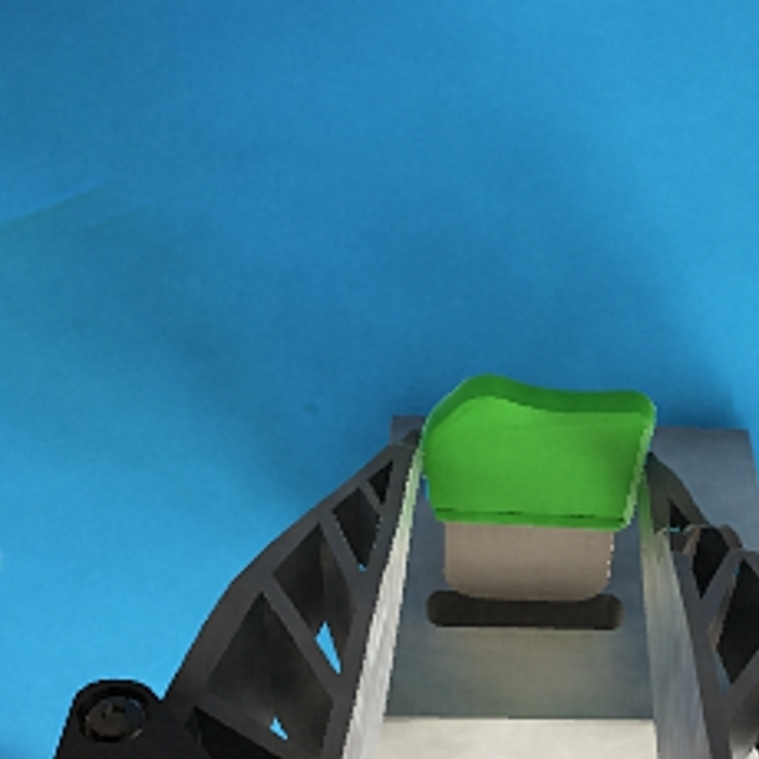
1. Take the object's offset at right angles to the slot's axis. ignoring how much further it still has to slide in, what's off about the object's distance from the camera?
it's too far
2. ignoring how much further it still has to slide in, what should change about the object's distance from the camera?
make it closer
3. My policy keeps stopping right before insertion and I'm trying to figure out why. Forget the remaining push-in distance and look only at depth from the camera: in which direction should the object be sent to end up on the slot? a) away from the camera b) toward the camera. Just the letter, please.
b
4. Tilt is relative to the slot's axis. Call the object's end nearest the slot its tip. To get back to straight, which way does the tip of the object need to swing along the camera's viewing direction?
Toward the camera
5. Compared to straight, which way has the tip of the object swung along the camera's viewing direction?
Away from the camera
